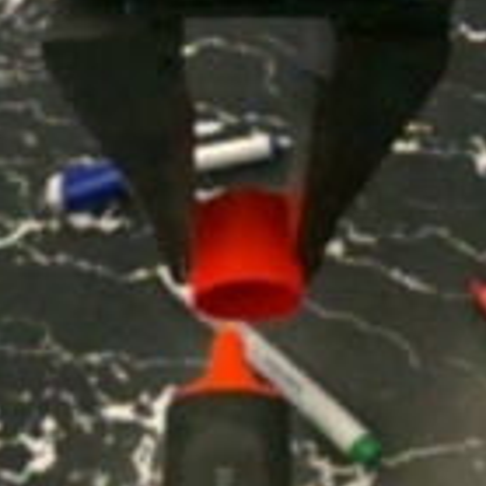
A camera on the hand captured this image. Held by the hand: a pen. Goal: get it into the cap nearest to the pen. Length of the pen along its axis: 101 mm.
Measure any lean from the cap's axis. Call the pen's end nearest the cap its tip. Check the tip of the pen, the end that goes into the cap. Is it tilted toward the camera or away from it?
Away from it
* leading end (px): [229, 326]
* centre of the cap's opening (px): [246, 301]
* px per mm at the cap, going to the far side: 2.6
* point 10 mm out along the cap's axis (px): [247, 335]
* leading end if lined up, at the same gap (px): [246, 321]
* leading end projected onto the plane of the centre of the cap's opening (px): [228, 306]
